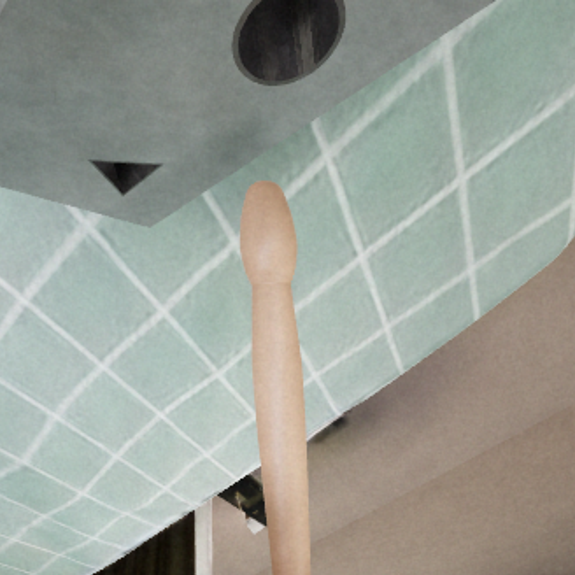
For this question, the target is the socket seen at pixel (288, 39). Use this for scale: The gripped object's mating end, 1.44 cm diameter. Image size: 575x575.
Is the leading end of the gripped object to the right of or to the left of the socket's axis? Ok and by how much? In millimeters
Left, 9.0 mm
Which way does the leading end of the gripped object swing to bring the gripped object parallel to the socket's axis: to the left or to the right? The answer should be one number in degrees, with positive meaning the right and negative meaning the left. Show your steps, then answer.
Leading end at [264, 184]
50 mm back along its center line: [280, 413]
If it were straight, that would be at [303, 412]
The difference has a component of 23.7 px to the left
At about 3.26 px/mm, that's 23.7 / 3.26 = 7.3 mm
Its back end leans asin(7.3 / 50) = 8° that way, so its leading end points to the right
Final answer: -8
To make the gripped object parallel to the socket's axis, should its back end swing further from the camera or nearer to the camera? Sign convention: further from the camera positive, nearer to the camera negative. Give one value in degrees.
-5
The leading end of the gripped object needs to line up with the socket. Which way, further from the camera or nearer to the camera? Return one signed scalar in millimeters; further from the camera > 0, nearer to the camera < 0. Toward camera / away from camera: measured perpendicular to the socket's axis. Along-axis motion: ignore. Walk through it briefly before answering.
Leading end at [264, 184], socket at [288, 39]
Gap along the axis ≈ 9.6 mm
Pushed straight in, it lands at [253, 124]
Its miss has a component of 70.7 px further from the camera
Scale that way ≈ 3.89 px/mm
Offset = 70.7 / 3.89 = 18.2 mm
Final answer: -18.2
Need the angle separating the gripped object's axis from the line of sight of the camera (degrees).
75 degrees
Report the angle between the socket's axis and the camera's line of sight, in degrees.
61 degrees
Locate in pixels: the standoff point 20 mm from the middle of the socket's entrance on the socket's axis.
[309, 197]
